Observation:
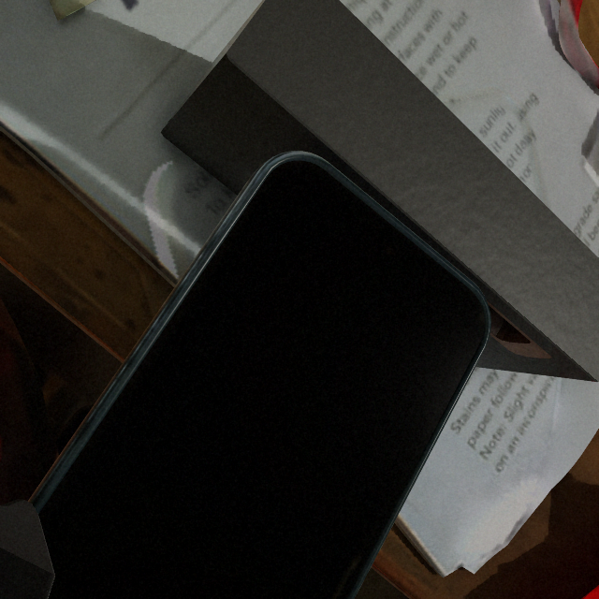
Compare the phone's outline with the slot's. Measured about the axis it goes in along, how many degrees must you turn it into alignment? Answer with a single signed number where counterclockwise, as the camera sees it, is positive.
-3 degrees

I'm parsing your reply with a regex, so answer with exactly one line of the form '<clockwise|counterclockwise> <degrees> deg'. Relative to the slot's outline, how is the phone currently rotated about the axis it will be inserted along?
counterclockwise 3 deg

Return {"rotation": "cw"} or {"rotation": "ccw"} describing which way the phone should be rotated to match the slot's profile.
{"rotation": "cw"}

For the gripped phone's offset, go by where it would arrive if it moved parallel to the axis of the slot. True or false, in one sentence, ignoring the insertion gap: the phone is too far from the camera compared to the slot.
False, it is not too far from the camera.

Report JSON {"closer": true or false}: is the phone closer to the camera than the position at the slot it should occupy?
{"closer": true}

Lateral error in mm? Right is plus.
-14.3 mm

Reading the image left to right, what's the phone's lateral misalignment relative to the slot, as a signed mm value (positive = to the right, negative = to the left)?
-14.3 mm

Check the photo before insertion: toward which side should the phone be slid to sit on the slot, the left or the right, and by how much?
The right, 14.3 mm
